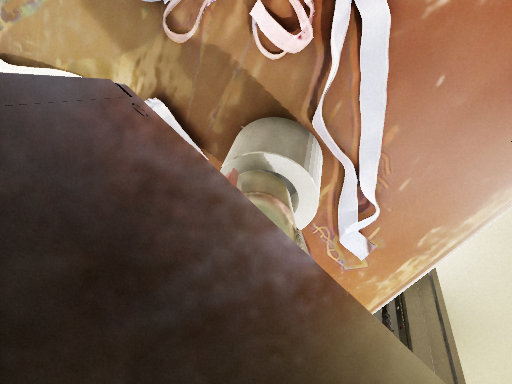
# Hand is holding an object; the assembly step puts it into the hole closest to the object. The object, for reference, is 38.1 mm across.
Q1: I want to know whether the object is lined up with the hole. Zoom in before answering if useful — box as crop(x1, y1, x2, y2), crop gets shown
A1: crop(210, 110, 350, 250)
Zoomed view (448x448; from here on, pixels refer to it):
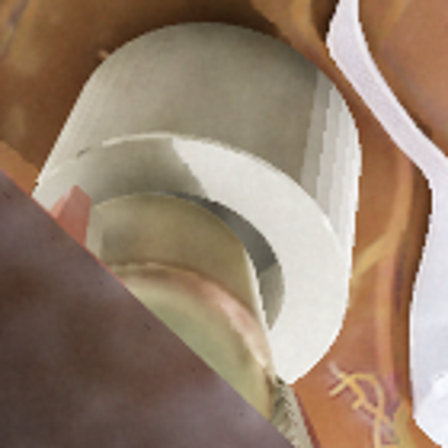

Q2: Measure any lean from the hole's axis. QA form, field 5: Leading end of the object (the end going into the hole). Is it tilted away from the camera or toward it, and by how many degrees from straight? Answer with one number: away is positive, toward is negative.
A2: 20°

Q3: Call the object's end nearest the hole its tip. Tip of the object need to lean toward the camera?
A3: Yes

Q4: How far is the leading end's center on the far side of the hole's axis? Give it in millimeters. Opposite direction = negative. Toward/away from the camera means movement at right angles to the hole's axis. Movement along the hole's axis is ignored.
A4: -1

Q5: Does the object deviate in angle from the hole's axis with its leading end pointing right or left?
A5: Left

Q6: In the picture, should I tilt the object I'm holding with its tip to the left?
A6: No

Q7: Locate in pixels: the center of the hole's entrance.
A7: (176, 282)

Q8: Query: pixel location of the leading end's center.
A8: (148, 296)

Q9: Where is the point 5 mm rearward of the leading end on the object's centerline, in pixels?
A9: (148, 306)

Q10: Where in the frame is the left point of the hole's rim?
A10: (73, 251)

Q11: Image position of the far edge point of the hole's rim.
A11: (153, 359)

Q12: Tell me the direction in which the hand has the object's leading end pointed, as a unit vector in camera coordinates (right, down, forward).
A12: [0.02, -0.30, 0.95]

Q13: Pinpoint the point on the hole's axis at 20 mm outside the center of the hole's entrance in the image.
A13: (156, 353)

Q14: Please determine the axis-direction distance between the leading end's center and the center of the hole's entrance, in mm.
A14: 7

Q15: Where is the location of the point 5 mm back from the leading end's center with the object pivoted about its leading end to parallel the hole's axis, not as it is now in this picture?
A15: (143, 314)

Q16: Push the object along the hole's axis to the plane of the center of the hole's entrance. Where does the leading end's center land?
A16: (155, 273)
